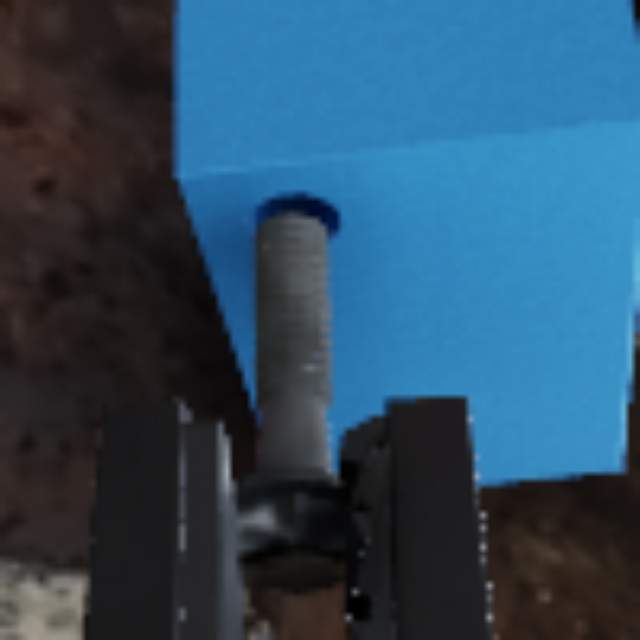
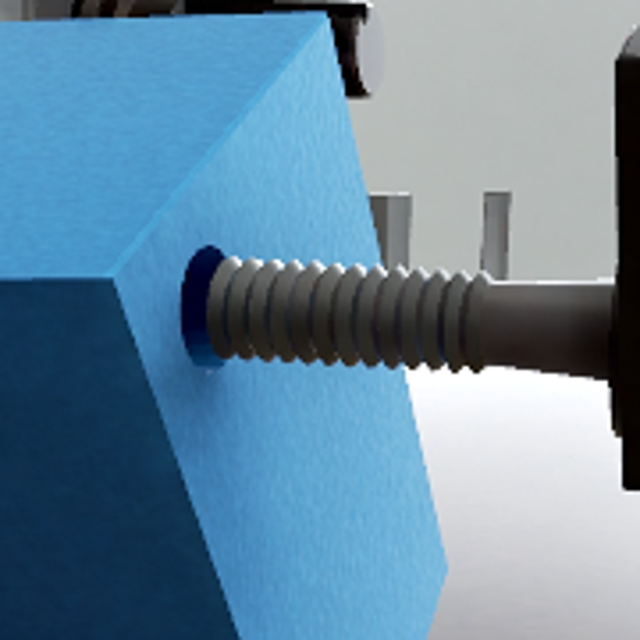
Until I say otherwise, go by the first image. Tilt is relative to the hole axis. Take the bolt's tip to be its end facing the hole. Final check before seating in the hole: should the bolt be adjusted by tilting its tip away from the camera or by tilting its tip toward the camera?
It should be adjusted by tilting its tip 3° away from the camera.
